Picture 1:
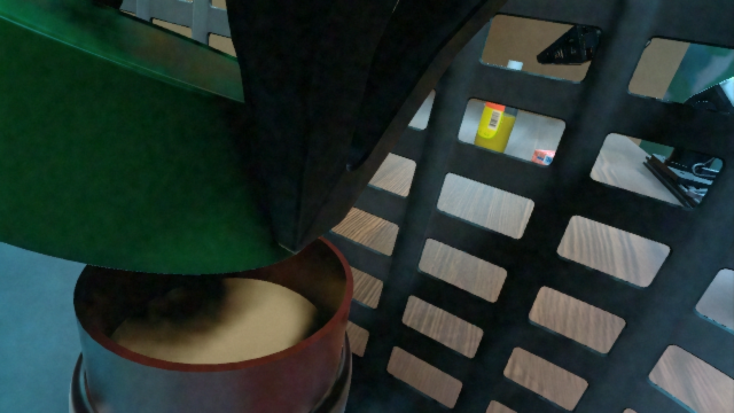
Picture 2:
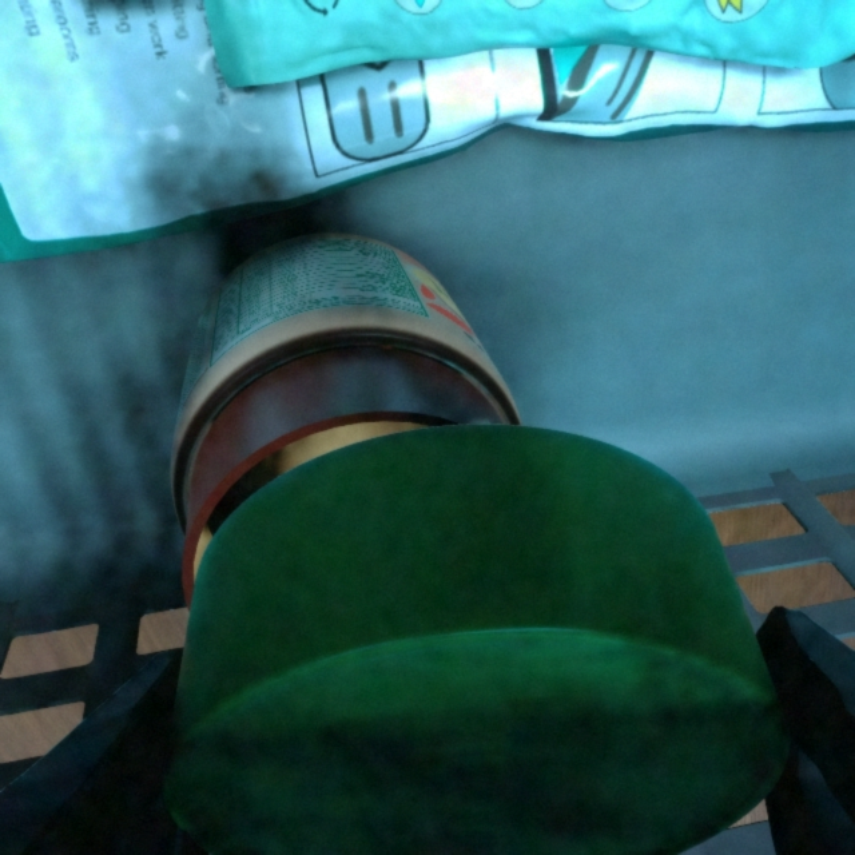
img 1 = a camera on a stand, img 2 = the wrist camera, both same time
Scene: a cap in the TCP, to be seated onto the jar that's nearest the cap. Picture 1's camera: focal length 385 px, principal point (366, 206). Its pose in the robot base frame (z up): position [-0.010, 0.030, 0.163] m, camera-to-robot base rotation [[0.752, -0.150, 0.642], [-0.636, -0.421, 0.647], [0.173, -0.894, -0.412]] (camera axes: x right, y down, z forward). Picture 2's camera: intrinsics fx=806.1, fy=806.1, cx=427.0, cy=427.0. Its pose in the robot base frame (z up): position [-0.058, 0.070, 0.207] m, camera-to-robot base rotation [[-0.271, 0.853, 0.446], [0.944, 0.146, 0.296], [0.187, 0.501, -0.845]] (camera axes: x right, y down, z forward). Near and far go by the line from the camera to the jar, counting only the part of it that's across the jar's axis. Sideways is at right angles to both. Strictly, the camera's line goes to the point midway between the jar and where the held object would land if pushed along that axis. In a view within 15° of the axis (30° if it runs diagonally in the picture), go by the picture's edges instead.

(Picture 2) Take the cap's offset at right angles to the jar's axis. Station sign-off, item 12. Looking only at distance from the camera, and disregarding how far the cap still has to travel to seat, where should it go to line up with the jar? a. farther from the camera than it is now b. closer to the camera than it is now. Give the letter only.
a

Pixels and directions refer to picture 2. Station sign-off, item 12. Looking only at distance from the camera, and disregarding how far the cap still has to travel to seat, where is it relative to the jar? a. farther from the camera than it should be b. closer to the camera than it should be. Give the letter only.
b

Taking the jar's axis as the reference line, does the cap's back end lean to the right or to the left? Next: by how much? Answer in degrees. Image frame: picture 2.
Left, 10 degrees

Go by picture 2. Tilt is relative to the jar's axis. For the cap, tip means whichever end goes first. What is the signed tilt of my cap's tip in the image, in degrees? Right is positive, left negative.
10°

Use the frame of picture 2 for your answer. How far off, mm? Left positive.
-11 mm

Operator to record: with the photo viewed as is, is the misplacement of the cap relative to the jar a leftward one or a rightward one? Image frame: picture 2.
Rightward

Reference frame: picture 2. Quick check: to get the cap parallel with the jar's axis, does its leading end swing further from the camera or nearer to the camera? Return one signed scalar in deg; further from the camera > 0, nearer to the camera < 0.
11

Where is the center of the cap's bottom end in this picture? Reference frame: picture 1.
(151, 172)

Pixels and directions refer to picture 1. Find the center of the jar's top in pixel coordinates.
(229, 269)

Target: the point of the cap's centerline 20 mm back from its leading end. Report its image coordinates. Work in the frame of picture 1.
(178, 72)

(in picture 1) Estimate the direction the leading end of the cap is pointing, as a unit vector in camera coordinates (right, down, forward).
[-0.40, 0.87, 0.29]

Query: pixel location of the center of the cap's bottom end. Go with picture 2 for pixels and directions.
(460, 612)

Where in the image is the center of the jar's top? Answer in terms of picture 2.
(373, 571)

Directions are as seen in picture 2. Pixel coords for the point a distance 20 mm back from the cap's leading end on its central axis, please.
(474, 765)

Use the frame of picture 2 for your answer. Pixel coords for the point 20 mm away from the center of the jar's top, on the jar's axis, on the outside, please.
(392, 665)

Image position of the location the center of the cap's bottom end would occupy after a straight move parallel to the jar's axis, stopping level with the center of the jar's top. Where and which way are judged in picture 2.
(425, 504)

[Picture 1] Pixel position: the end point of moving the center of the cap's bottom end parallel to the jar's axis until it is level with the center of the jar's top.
(158, 274)

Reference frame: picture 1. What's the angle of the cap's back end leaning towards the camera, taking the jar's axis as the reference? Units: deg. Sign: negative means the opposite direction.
-1
